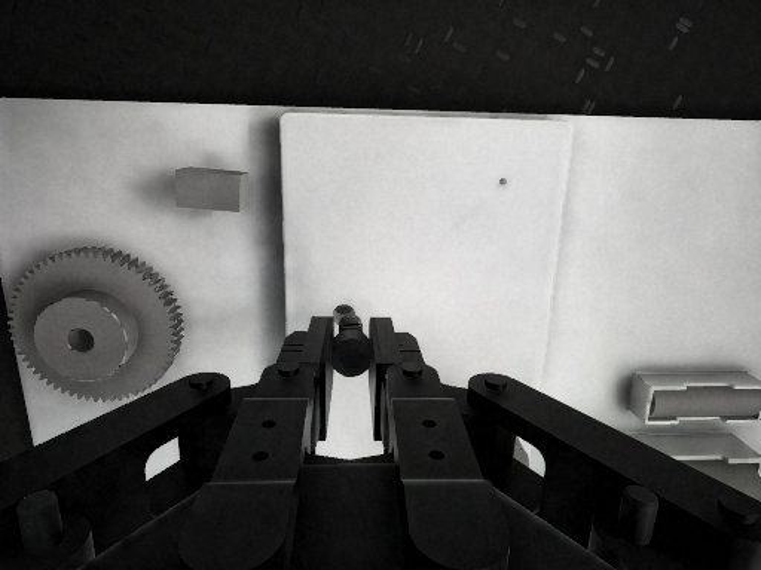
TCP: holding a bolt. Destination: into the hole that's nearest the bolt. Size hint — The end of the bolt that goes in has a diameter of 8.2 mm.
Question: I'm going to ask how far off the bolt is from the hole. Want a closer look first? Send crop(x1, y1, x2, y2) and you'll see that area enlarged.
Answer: crop(260, 270, 410, 420)
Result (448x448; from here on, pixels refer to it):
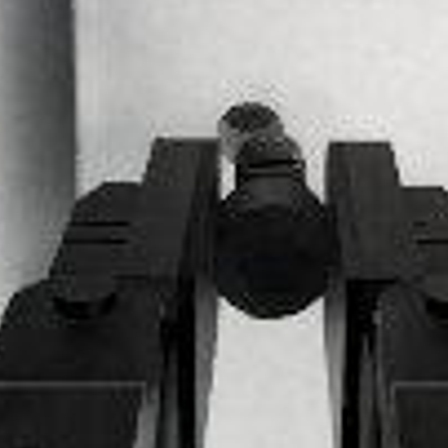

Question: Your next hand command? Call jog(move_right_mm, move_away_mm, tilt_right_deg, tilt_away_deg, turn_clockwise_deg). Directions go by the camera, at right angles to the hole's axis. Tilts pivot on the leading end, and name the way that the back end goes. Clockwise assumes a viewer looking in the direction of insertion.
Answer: jog(-2.6, 3.3, 0, 0, 0)

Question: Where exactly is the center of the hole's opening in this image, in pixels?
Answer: (249, 136)

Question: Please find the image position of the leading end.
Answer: (270, 163)

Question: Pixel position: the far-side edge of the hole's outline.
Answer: (249, 168)

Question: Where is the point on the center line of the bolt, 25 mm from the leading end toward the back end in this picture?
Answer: (272, 250)

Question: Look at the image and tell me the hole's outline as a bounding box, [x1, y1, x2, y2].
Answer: [215, 103, 283, 168]

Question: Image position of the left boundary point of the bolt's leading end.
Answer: (235, 164)

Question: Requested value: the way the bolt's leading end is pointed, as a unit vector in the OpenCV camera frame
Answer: [-0.06, -0.28, 0.96]

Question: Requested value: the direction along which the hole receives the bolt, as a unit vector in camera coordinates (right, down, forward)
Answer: [-0.07, -0.29, 0.96]

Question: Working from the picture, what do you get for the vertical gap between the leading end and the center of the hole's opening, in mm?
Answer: 19 mm

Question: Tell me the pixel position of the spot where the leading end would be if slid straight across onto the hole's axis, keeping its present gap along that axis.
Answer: (249, 189)

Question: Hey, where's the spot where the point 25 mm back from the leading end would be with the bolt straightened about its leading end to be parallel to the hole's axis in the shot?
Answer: (273, 251)

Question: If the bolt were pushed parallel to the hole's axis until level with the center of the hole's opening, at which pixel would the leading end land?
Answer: (269, 112)
